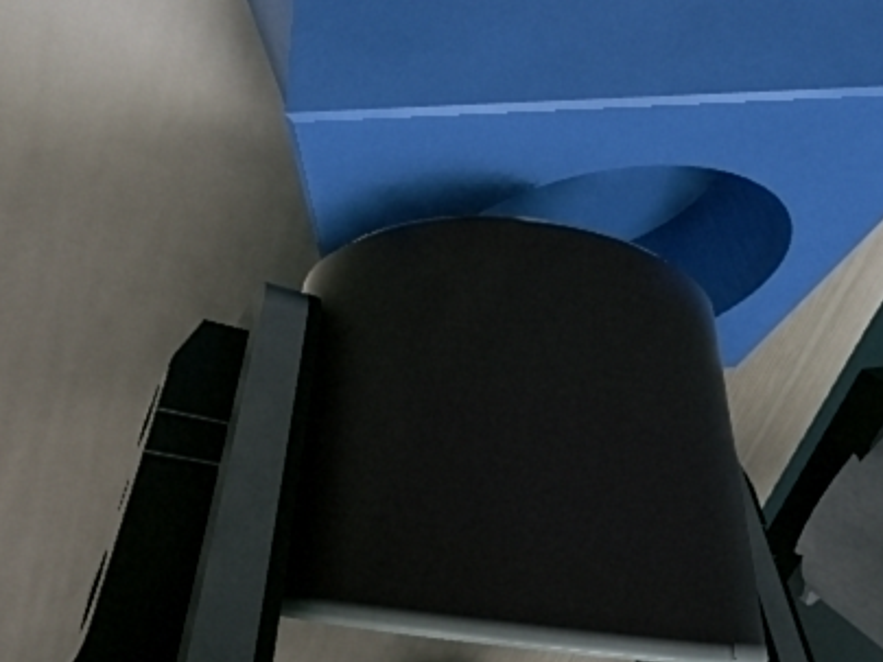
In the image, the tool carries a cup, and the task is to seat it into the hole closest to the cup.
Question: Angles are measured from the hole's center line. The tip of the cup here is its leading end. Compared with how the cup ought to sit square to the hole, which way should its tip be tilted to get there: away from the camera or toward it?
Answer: Away from the camera

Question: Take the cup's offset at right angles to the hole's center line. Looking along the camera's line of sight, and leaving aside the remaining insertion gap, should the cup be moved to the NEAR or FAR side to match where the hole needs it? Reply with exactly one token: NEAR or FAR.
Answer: FAR

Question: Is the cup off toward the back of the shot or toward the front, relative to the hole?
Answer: Toward the front

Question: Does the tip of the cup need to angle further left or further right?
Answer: Further left

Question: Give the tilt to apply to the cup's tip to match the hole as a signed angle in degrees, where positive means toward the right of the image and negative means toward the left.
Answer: -11°

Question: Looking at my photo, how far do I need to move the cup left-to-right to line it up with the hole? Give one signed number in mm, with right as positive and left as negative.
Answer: +15.0 mm
